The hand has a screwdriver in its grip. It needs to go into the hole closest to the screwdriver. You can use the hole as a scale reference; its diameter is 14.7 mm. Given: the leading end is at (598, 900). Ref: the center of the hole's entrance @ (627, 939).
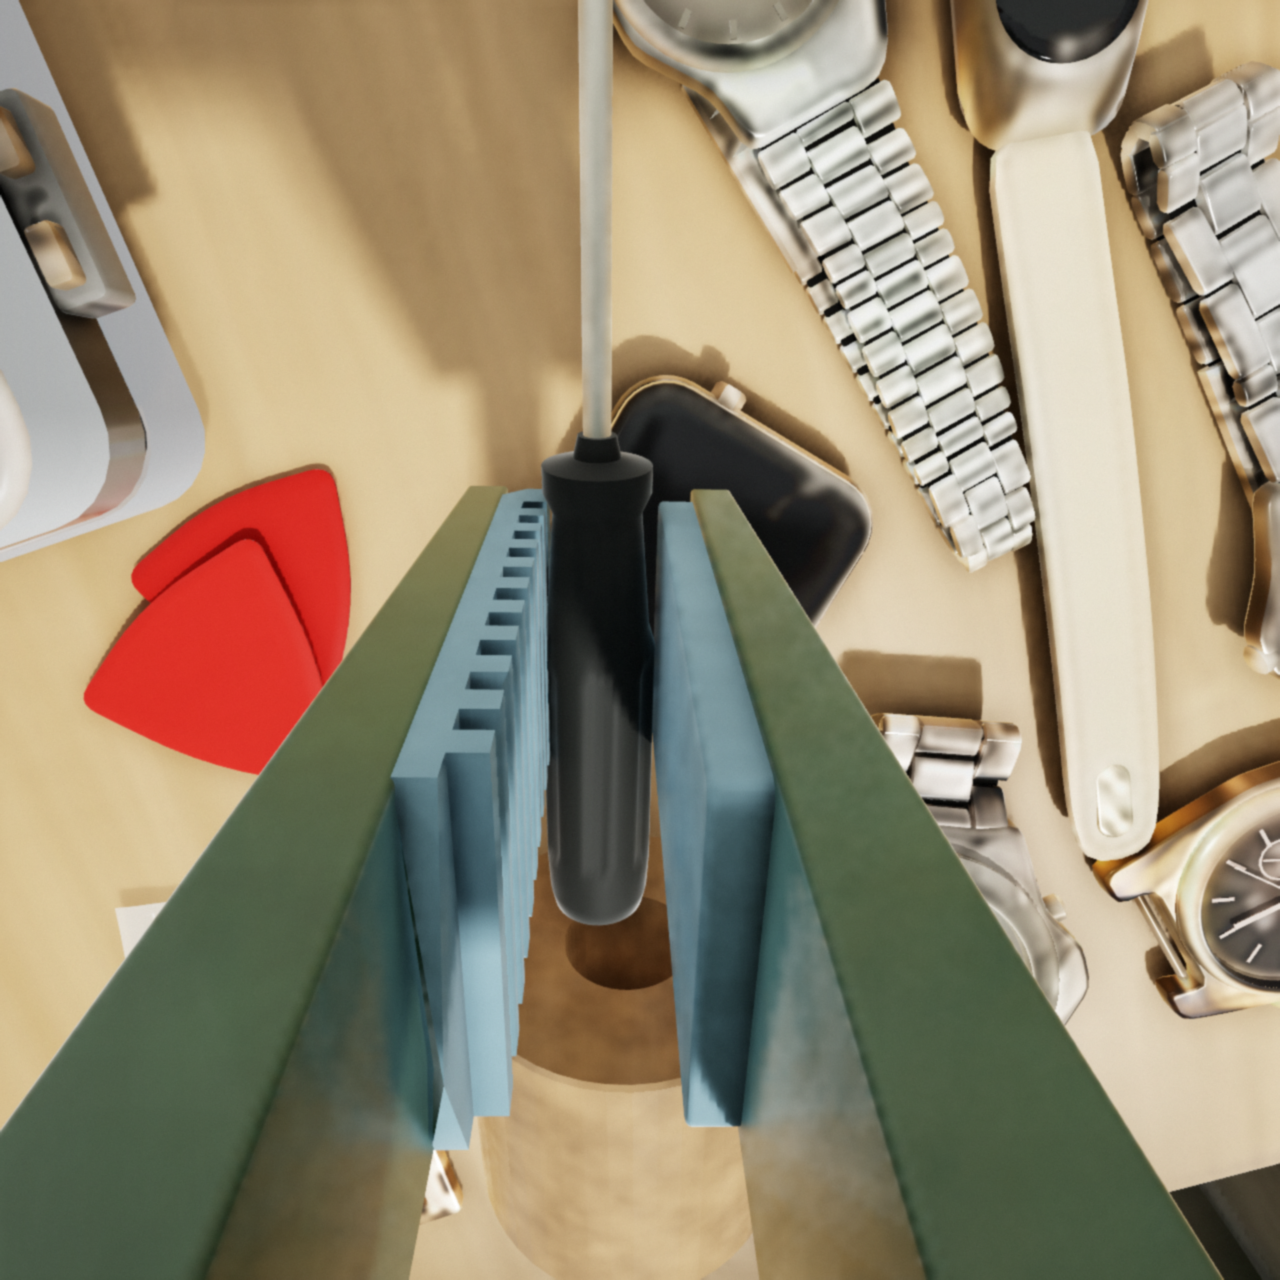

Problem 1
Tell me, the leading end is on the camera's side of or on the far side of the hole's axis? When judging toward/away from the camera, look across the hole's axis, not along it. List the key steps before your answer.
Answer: Leading end at (598, 900), hole at (627, 939)
Gap along the axis ≈ 10.6 mm
Pushed straight in, it lands at (601, 973)
Its miss has a component of 32.4 px towards the camera
Scale that way ≈ 6.62 px/mm
Offset = 32.4 / 6.62 = 4.9 mm
=> Camera's side

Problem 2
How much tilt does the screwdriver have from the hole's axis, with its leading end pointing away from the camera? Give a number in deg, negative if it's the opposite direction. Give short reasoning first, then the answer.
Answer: Leading end at (598, 900)
50 mm back along its center line: (596, 435)
If it were straight, that would be at (584, 432)
The difference has a component of 2.8 px towards the camera
At about 2.88 px/mm, that's 2.8 / 2.88 = 1.0 mm
Its back end leans asin(1.0 / 50) = 1° that way, so its leading end points away from the camera
=> 1

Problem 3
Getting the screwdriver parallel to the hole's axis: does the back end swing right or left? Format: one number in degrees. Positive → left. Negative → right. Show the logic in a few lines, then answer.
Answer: Leading end at (598, 900)
50 mm back along its center line: (596, 435)
If it were straight, that would be at (584, 432)
The difference has a component of 11.9 px right
At about 12.27 px/mm, that's 11.9 / 12.27 = 1.0 mm
Its back end leans asin(1.0 / 50) = 1° that way, so its leading end points left
=> 1
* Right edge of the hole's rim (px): (690, 937)
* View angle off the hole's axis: 45°
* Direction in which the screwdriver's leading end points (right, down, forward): [-0.02, 0.89, 0.46]
